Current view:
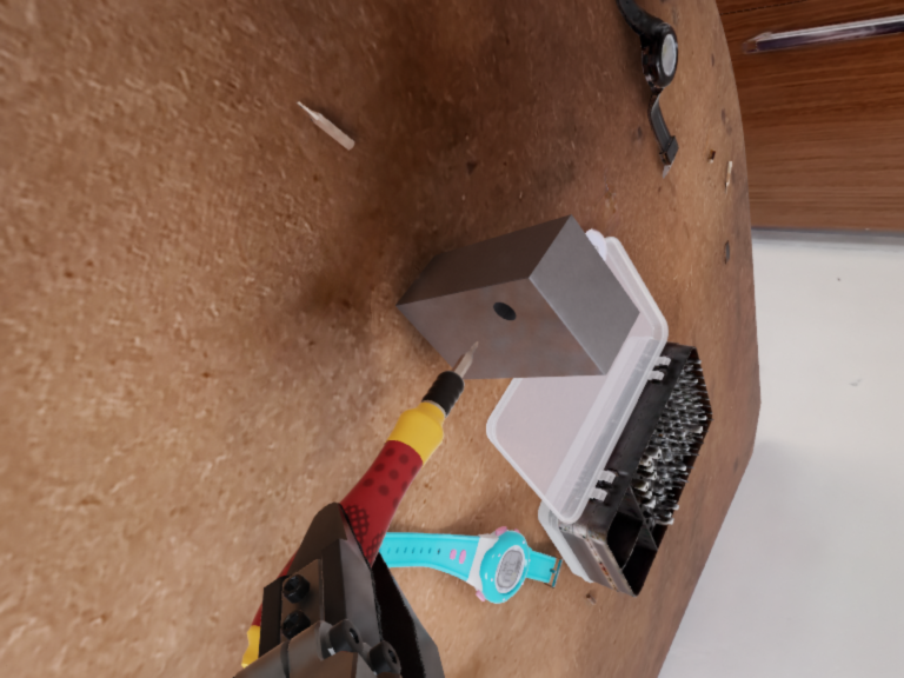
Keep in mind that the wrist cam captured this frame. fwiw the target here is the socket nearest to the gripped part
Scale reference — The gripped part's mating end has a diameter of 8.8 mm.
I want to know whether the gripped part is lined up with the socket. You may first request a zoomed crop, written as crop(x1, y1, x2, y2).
crop(380, 250, 550, 420)
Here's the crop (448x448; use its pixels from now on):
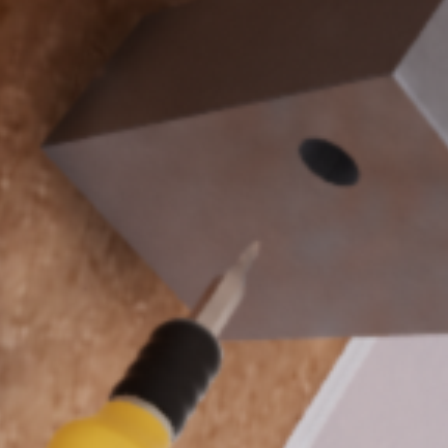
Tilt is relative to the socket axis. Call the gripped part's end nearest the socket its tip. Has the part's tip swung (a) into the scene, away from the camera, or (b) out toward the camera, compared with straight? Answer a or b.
a
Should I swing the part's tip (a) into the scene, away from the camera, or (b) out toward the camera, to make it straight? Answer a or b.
b
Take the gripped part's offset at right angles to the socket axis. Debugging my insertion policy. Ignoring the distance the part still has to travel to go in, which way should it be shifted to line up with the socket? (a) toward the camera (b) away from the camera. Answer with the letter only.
b
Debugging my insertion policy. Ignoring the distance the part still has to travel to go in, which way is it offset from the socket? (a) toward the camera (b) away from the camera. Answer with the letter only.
a
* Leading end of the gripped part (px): [257, 243]
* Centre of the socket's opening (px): [329, 162]
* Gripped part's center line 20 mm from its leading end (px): [193, 340]
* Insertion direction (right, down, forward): [0.52, -0.73, 0.46]
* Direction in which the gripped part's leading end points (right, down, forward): [0.44, -0.63, 0.64]
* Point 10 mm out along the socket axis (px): [295, 211]
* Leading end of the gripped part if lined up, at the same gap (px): [258, 266]
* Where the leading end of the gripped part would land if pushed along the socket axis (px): [329, 137]
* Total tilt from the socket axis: 13 degrees
